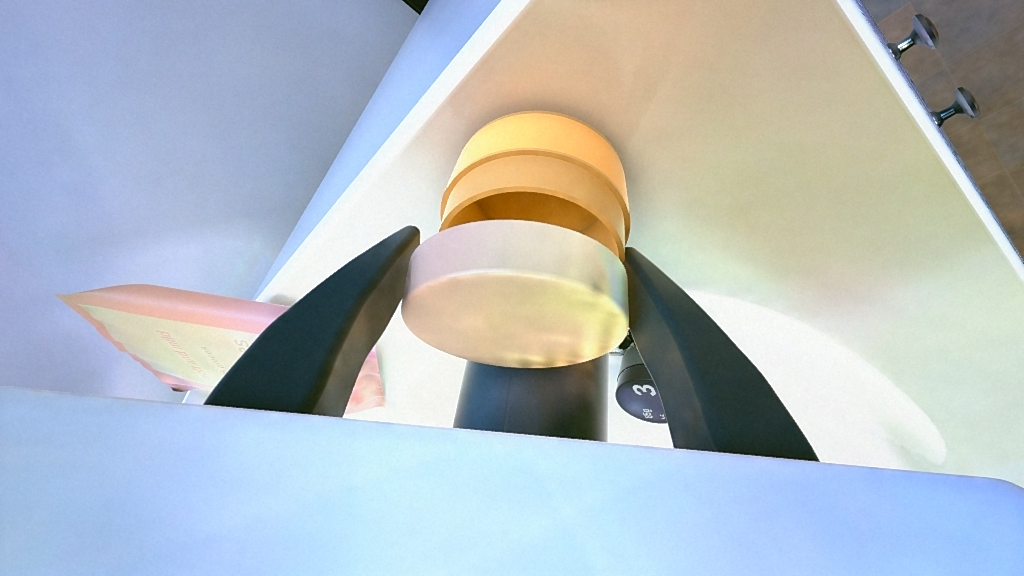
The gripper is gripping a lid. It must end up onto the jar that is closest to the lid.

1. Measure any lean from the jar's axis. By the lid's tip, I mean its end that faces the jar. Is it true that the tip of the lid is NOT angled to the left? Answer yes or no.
no
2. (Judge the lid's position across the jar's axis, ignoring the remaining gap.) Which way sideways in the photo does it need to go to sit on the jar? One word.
right
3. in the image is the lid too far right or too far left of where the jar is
too far left
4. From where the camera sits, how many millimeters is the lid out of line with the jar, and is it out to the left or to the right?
3 mm, to the left
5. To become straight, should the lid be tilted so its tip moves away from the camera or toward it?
It should be tilted so its tip moves away from the camera.
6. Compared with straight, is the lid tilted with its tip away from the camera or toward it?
It's tilted with its tip toward the camera.
